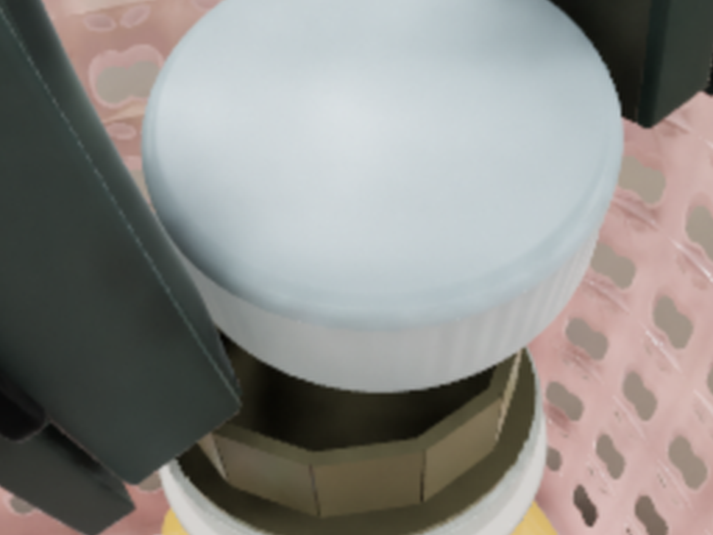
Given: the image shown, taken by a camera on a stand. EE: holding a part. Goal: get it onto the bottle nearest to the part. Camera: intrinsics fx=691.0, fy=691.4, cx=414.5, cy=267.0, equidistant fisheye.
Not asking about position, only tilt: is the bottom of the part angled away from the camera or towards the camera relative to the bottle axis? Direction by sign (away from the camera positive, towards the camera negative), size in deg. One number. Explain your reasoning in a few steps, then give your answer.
If it were straight, the part would be seen about 58° from end-on
It's seen about 35° from end-on
Its rear end leans 58 - 35 = 23° towards the camera, so its bottom points away from the camera
So: 23

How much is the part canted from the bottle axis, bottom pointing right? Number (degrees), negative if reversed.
2

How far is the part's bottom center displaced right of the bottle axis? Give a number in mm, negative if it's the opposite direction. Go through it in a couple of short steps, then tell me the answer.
Bottom at (383, 185), bottle at (341, 315)
Gap along the axis ≈ 9.7 mm
Pushed straight on, it lands at (385, 268)
Its miss has a component of 45.5 px right
Scale that way ≈ 10.52 px/mm
Offset = 45.5 / 10.52 = 4.3 mm
So: 4.3

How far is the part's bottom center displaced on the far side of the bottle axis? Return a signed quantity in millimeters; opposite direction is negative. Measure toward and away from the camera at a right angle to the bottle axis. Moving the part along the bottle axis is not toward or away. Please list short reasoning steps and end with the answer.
Bottom at (383, 185), bottle at (341, 315)
Gap along the axis ≈ 9.7 mm
Pushed straight on, it lands at (385, 268)
Its miss has a component of 45.0 px away from the camera
Scale that way ≈ 6.9 px/mm
Offset = 45.0 / 6.9 = 6.5 mm
So: 6.5

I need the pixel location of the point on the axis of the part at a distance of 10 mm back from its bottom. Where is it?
(380, 113)

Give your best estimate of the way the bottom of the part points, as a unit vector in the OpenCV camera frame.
[-0.01, 0.47, 0.89]

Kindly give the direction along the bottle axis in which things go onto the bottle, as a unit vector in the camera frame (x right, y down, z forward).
[-0.01, 0.78, 0.63]

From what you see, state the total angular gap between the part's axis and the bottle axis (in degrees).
23
